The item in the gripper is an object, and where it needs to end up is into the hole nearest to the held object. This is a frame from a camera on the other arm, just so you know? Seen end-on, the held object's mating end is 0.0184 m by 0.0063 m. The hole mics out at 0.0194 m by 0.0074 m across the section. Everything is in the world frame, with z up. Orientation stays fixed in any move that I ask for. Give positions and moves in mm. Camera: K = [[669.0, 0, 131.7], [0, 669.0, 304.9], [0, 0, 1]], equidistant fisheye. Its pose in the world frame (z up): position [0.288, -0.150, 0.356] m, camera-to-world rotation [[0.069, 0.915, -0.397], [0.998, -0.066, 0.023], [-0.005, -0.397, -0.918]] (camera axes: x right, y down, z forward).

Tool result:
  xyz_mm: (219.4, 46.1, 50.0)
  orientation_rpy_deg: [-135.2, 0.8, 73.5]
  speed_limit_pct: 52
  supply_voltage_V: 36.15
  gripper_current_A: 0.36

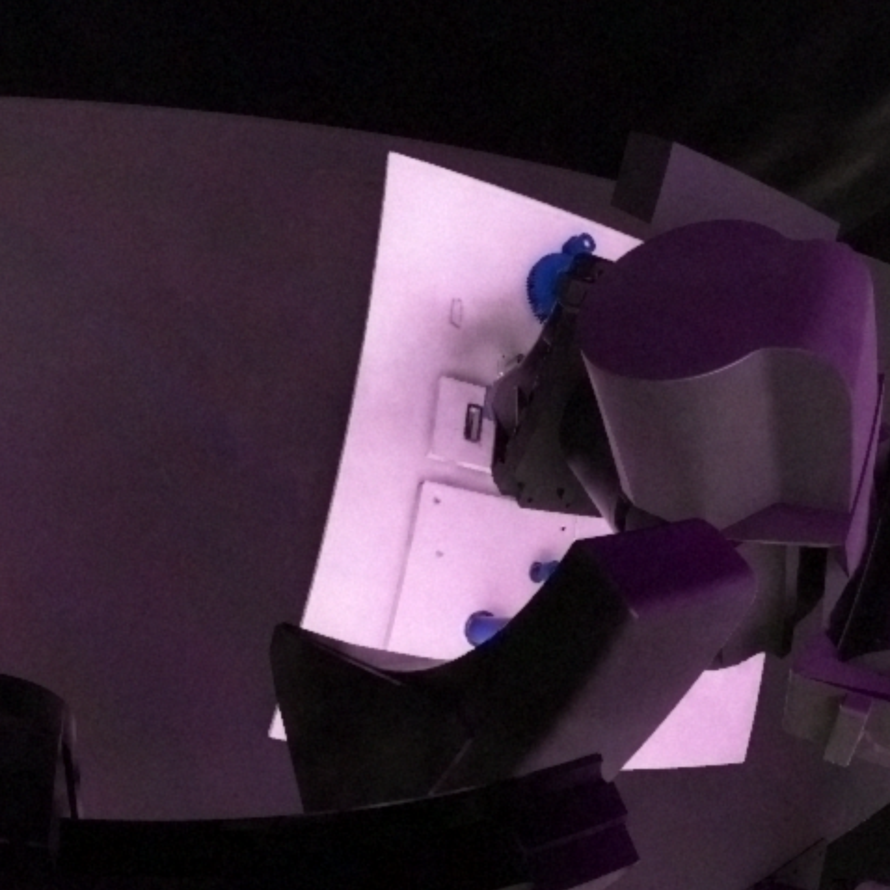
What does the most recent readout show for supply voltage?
36.15 V
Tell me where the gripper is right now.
(219.4, 46.1, 50.0)
